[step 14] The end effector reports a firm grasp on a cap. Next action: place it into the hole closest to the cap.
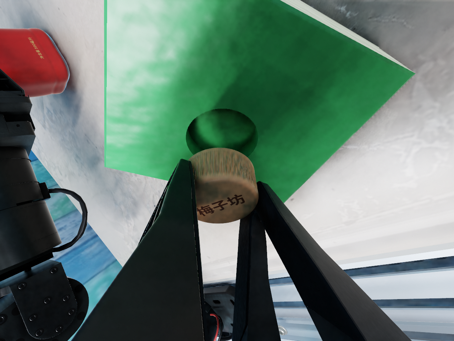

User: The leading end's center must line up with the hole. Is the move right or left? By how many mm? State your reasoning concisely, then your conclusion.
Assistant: Leading end at (218, 174), hole at (222, 140)
Gap along the axis ≈ 15.3 mm
Pushed straight in, it lands at (218, 150)
Its miss has a component of 3.7 px left
Scale that way ≈ 2.18 px/mm
Offset = 3.7 / 2.18 = 1.7 mm
Final answer: Right, 1.7 mm
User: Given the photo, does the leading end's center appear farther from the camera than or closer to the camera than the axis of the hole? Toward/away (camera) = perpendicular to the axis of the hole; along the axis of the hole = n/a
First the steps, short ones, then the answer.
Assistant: Leading end at (218, 174), hole at (222, 140)
Gap along the axis ≈ 15.3 mm
Pushed straight in, it lands at (218, 150)
Its miss has a component of 10.1 px farther from the camera
Scale that way ≈ 1.66 px/mm
Offset = 10.1 / 1.66 = 6.1 mm
Final answer: Farther
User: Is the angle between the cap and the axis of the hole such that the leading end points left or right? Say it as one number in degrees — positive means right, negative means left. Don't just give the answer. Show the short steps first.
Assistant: Leading end at (218, 174)
10 mm back along its center line: (219, 193)
If it were straight, that would be at (218, 194)
The difference has a component of 0.4 px right
At about 2.56 px/mm, that's 0.4 / 2.56 = 0.2 mm
Its tail end leans asin(0.2 / 10) = 1° that way, so its leading end points left
Final answer: -1
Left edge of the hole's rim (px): (186, 141)
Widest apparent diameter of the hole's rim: 72 px
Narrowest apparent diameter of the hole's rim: 56 px
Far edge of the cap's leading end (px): (219, 196)
